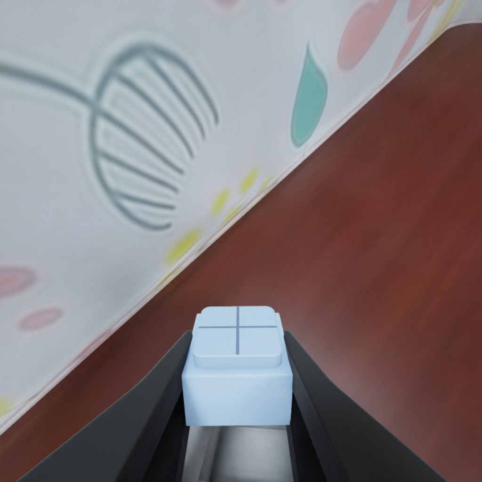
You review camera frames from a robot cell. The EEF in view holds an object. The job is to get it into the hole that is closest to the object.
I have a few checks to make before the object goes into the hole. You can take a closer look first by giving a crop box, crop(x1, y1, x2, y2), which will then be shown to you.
crop(160, 252, 390, 482)
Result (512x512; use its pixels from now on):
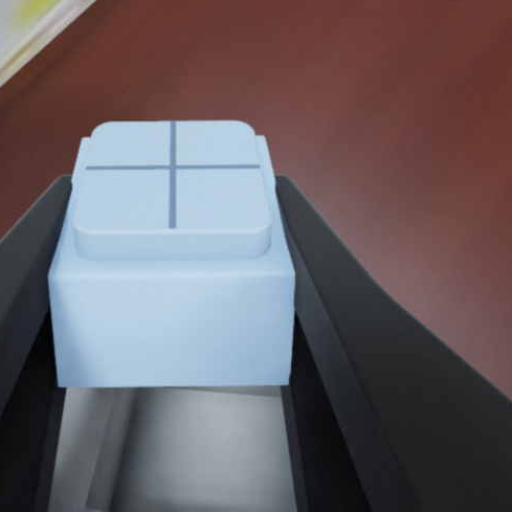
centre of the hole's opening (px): [199, 417]
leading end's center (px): [174, 294]
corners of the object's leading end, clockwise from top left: [87, 226], [261, 225], [290, 386], [57, 388]
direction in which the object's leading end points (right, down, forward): [0.01, 0.95, 0.32]
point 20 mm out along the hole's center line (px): [191, 330]
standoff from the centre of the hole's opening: 30 mm
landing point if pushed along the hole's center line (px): [188, 429]
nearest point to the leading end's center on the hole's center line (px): [186, 284]
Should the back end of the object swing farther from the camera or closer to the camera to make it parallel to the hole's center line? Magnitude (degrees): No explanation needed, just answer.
farther, 0.9 degrees
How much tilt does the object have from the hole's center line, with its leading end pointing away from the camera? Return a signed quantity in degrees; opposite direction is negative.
0.9
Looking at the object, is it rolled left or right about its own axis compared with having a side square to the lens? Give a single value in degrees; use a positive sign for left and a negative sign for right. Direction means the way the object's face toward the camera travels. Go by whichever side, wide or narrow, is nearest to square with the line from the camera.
0.7
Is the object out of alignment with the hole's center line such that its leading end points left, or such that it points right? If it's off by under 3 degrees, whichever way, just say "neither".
left
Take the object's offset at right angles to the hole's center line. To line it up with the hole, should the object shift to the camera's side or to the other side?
the other side
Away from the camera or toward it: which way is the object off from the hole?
toward
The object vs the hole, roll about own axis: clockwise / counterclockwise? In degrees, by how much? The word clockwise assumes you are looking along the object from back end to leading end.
counterclockwise, 9.1 degrees
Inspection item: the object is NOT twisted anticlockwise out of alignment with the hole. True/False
False
